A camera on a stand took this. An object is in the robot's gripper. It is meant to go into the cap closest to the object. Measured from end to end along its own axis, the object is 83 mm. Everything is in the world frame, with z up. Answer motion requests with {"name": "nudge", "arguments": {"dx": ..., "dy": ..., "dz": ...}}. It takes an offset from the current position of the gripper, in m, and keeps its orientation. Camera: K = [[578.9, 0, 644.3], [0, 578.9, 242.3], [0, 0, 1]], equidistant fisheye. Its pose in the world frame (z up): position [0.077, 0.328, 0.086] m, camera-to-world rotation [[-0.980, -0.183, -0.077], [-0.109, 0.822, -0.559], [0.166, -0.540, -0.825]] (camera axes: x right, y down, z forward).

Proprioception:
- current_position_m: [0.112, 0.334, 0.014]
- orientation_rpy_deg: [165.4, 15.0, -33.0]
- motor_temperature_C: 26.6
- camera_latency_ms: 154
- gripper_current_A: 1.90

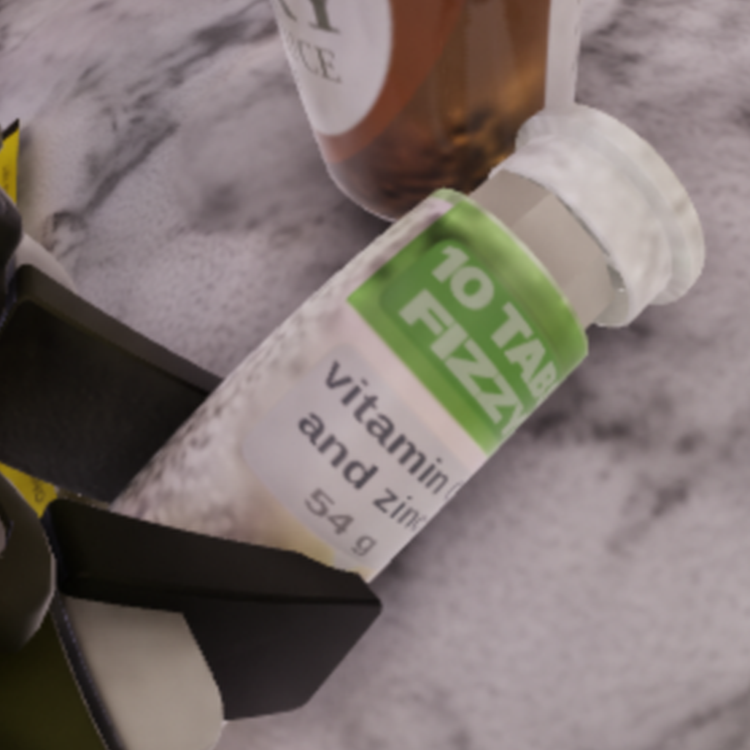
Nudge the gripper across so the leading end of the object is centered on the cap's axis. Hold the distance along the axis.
{"name": "nudge", "arguments": {"dx": -0.001, "dy": 0.000, "dz": -0.002}}
